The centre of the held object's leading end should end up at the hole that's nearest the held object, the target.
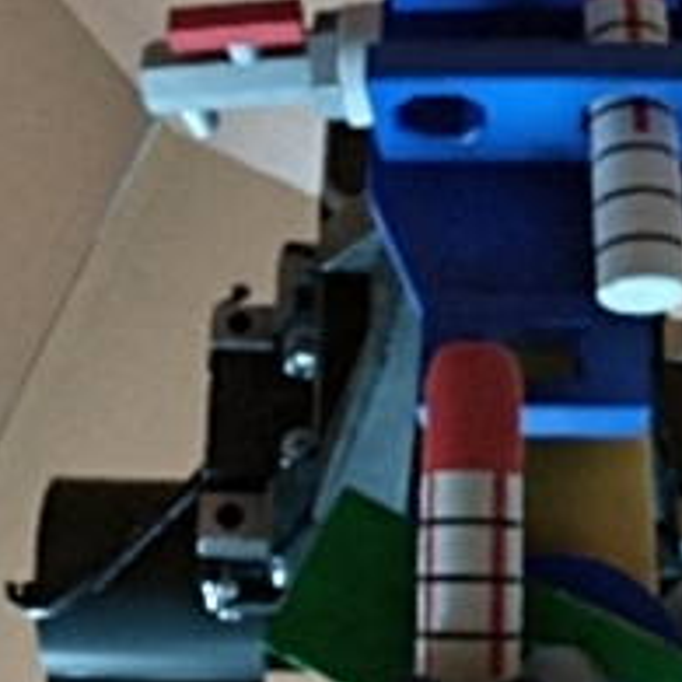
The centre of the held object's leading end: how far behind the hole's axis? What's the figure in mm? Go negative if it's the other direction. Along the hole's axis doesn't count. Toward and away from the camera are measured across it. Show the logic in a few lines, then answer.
Leading end at (474, 350), hole at (441, 119)
Gap along the axis ≈ 27.2 mm
Pushed straight in, it lands at (477, 98)
Its miss has a component of 21.2 px toward the viewer
Scale that way ≈ 4.76 px/mm
Offset = 21.2 / 4.76 = 4.5 mm
So: -4.5
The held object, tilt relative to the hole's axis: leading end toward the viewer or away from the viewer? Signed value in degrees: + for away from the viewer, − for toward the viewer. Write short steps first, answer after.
If it were straight, the held object would be seen about 72° from end-on
It's seen about 76° from end-on
Its rear end leans 76 - 72 = 4° away from the viewer, so its leading end points toward the viewer
So: -4
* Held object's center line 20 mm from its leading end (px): (470, 565)
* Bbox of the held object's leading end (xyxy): [432, 340, 515, 360]
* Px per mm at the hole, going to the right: 9.4
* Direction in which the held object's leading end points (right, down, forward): [0.02, -0.97, 0.26]
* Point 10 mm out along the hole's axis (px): (439, 203)
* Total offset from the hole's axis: 5.8 mm
